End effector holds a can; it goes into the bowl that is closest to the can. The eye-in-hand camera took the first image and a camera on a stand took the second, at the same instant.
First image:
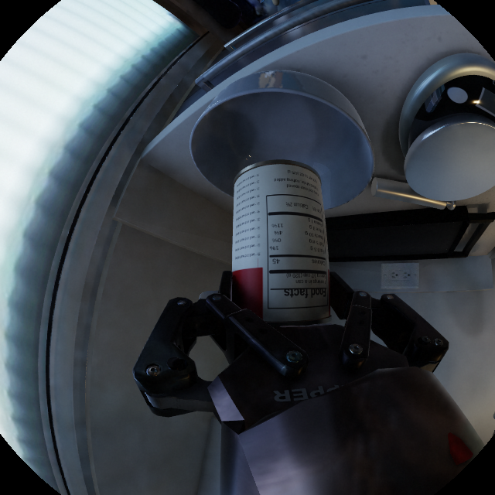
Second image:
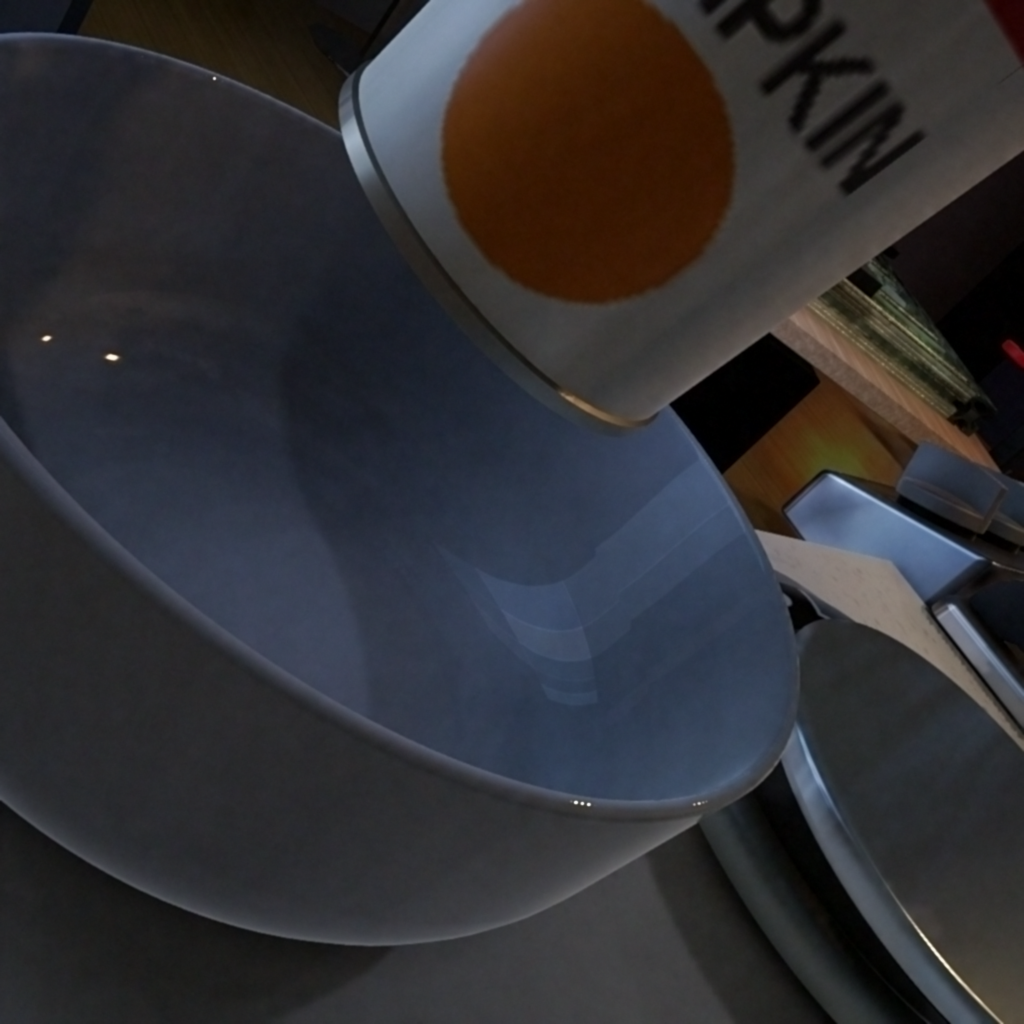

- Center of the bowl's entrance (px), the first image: [280, 169]
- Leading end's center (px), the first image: [277, 185]
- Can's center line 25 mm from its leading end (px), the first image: [278, 211]
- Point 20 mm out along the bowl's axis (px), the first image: [277, 185]
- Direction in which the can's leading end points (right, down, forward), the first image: [0.01, -0.97, 0.23]
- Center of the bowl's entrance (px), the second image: [423, 373]
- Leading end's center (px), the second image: [509, 252]
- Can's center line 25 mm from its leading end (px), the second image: [621, 155]
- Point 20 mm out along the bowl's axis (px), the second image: [491, 287]
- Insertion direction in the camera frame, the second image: [-0.60, 0.66, 0.45]
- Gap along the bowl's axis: 24.6 mm
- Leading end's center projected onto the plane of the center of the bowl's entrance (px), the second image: [427, 355]
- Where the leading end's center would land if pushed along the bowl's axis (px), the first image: [280, 164]

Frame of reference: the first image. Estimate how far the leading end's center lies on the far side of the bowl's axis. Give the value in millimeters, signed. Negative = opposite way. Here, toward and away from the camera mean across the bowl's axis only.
-7.4

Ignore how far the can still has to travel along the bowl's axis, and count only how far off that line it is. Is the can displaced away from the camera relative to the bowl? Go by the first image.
No

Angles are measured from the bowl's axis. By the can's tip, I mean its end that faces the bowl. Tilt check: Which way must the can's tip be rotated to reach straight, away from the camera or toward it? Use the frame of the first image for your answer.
The tip must be rotated 4° away from the camera.

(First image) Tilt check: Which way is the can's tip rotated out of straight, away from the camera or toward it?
The tip is rotated 4° toward the camera.
